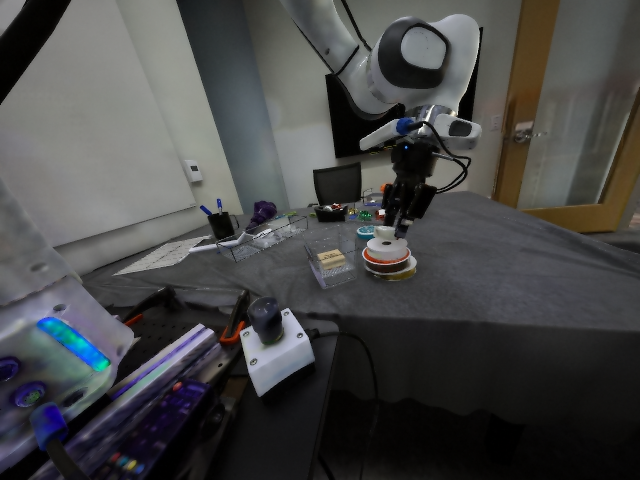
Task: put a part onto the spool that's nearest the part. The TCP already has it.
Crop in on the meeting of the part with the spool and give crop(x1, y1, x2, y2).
crop(330, 180, 430, 280)
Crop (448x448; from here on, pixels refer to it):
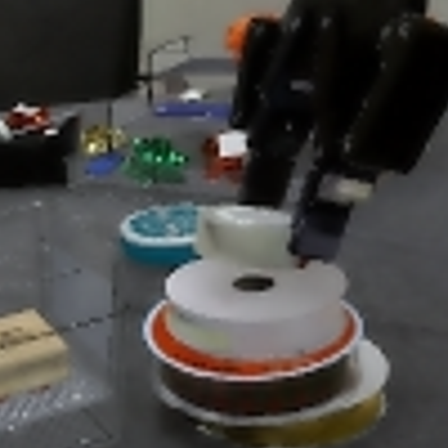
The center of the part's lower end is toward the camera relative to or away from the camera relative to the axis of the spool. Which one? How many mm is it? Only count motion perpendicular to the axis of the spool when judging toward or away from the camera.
Can't tell exactly from this view: somewhere between 4.0 mm toward and 18.0 mm away. A closer look or another angle would help.
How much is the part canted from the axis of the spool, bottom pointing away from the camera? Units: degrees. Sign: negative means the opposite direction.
-9
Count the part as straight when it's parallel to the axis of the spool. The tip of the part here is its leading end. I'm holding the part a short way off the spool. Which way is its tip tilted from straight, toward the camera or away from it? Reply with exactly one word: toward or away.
toward
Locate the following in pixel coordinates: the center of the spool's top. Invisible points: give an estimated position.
(253, 282)
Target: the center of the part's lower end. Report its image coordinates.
(252, 255)
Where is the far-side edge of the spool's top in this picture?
(252, 250)
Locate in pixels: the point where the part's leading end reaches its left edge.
(193, 248)
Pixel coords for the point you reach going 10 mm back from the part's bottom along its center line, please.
(254, 234)
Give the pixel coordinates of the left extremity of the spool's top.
(165, 285)
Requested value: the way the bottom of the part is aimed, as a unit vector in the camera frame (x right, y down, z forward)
[-0.04, 0.96, 0.28]
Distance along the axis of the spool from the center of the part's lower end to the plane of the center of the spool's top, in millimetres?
14.0 mm
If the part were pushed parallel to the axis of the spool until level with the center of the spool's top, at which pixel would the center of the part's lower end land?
(253, 282)
